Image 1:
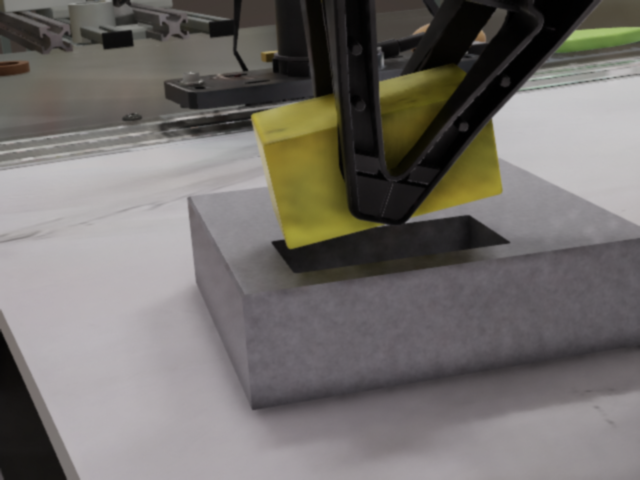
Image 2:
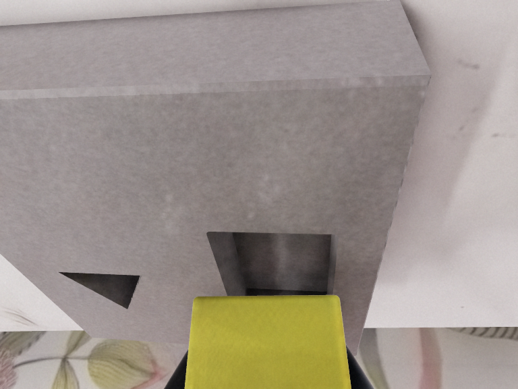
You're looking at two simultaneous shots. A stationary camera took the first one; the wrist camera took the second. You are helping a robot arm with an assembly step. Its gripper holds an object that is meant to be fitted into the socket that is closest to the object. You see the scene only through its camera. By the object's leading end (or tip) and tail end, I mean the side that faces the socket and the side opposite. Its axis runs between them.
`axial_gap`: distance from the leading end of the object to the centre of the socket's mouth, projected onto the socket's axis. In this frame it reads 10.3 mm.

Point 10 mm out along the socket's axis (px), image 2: (275,329)
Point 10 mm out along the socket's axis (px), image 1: (386,206)
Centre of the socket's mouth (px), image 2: (278,294)
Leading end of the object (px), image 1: (384,203)
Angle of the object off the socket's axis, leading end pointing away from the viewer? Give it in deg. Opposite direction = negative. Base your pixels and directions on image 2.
-9.0
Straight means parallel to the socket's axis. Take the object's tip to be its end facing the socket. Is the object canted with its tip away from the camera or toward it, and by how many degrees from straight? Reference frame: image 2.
Tip toward the camera, 9.0°
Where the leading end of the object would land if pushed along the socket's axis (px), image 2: (269,293)
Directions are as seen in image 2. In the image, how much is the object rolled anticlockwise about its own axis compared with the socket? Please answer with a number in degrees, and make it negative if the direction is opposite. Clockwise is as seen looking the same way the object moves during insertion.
-5.0
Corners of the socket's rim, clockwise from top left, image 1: (270,241), (469,214), (511,243), (294,273)
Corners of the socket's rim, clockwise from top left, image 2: (205,231), (338,234), (328,338), (239,332)
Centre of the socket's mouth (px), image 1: (387,242)
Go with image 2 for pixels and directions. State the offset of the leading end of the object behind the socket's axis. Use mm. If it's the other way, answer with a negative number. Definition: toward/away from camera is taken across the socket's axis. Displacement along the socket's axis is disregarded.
-0.1
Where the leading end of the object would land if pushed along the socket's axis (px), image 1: (386,239)
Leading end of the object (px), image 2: (266,329)
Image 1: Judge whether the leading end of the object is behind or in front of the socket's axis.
Behind
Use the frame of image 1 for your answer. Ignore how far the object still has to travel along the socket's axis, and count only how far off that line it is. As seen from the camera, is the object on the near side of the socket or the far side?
far
